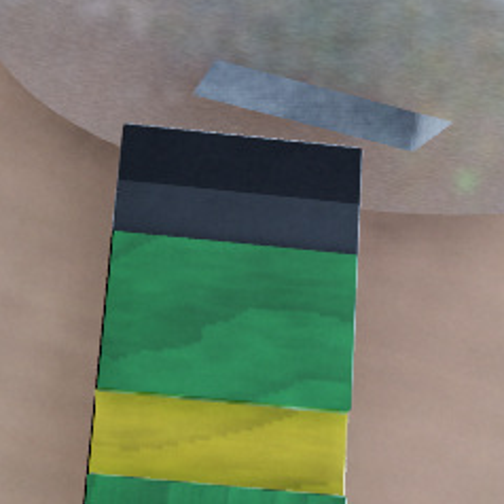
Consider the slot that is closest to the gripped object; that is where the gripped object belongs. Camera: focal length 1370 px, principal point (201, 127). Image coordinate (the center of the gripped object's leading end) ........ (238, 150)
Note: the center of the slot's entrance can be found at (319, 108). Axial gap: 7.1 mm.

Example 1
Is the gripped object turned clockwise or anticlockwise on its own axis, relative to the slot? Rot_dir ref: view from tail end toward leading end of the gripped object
Anticlockwise
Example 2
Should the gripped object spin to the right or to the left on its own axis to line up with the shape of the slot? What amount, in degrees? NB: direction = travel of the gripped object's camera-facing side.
Right, 8°
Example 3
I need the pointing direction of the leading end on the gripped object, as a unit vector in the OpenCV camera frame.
[0.08, -0.94, 0.33]
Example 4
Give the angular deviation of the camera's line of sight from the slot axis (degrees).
70°
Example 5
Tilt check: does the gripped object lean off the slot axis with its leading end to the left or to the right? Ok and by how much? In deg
Left, 6°
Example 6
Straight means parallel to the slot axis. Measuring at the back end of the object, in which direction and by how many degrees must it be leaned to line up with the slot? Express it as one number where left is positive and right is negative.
+6°
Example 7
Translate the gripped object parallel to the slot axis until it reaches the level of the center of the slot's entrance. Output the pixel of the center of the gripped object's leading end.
(248, 95)
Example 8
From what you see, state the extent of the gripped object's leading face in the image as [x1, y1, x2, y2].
[120, 121, 363, 176]
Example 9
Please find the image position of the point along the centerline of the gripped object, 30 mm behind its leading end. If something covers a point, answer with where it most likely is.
(219, 402)
